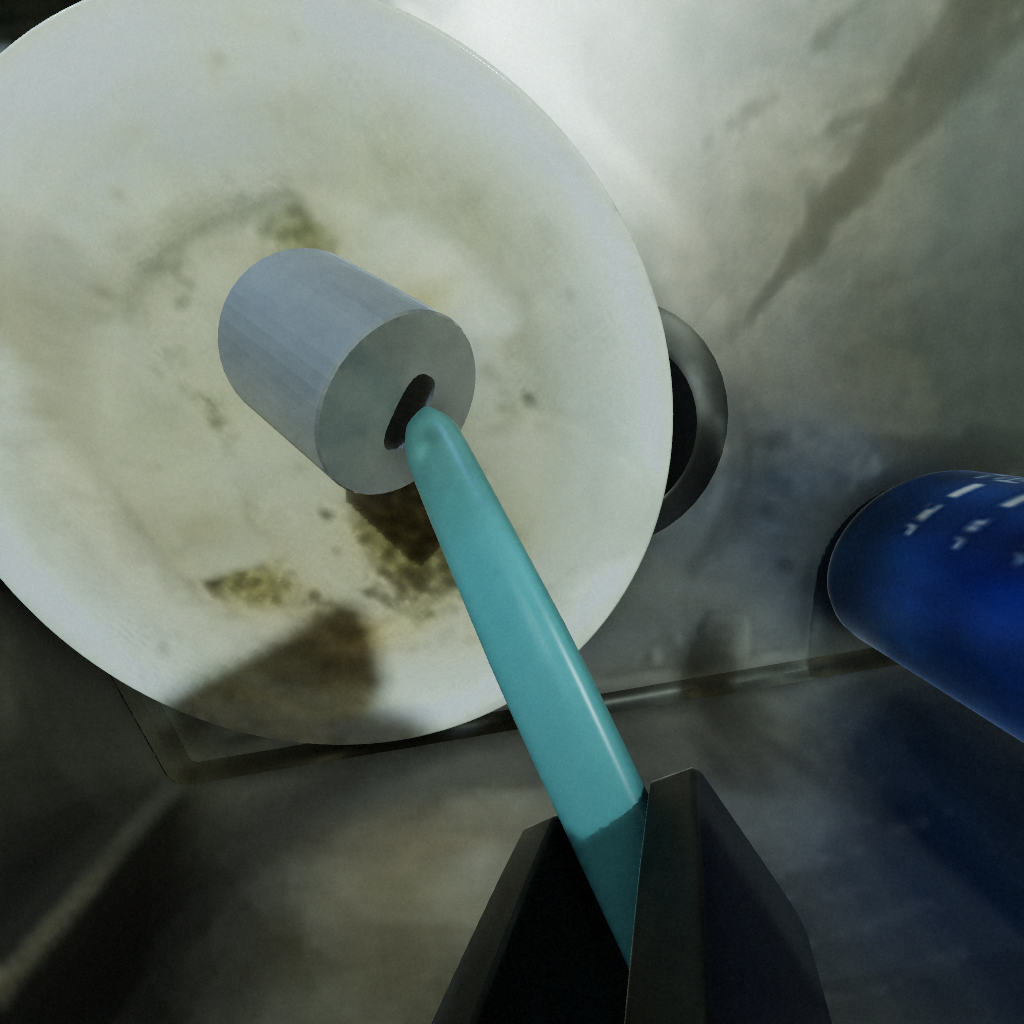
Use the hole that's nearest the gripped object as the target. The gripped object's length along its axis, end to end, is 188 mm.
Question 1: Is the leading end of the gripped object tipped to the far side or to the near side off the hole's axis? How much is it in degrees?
far side, 8.8°
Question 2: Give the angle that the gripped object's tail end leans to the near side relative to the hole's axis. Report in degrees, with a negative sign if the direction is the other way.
+8.8
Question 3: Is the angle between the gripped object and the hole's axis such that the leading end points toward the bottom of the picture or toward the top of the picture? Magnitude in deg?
up, 22.6°
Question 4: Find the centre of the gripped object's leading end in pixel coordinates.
[418, 416]
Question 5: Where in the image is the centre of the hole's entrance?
[409, 414]
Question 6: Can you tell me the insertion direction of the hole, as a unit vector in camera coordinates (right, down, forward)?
[-0.76, -0.56, 0.32]
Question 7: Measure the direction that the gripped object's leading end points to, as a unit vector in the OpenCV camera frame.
[-0.43, -0.81, 0.40]
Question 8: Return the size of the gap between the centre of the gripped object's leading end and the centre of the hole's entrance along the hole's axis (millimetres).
2.4 mm
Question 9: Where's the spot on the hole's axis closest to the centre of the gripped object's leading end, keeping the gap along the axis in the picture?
[416, 419]
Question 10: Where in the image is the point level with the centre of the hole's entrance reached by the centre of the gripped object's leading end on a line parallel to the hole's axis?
[412, 411]
